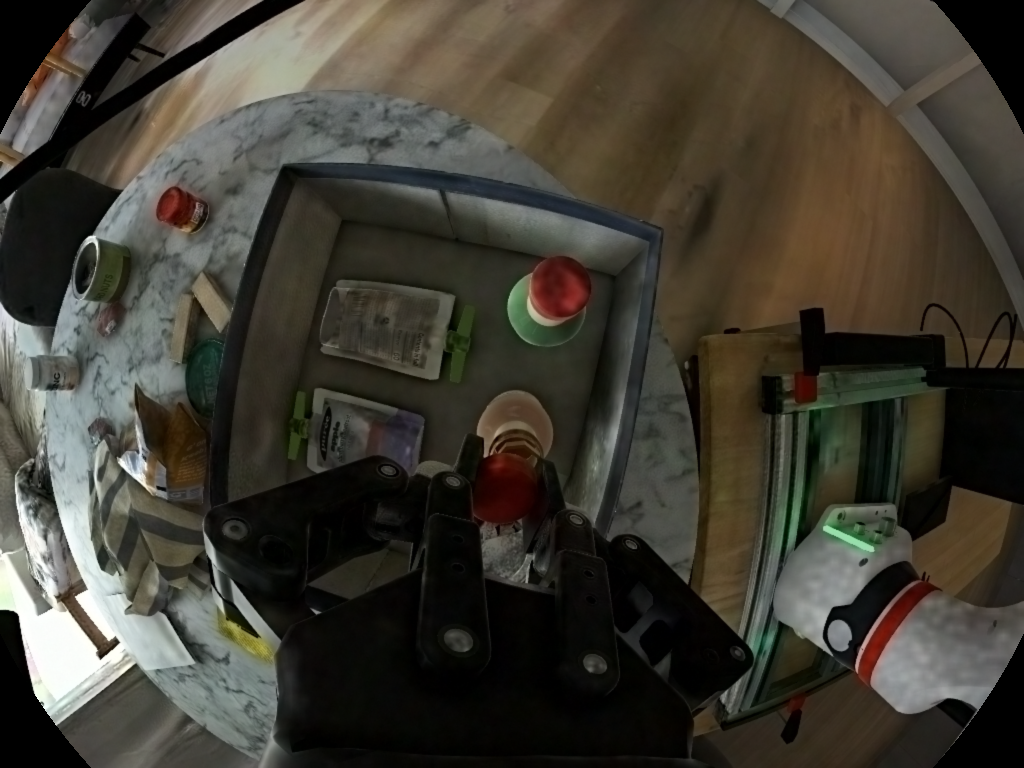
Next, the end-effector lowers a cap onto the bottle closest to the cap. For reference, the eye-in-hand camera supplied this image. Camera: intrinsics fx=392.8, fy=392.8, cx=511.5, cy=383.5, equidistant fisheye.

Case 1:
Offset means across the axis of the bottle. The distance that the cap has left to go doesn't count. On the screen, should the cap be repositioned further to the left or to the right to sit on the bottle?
It should be repositioned further to the right.

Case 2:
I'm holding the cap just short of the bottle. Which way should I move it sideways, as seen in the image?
Right.

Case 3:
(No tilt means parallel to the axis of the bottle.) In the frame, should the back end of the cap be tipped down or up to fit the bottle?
up

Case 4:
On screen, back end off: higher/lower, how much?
Lower, 14°

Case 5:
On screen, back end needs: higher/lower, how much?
Higher, 14°
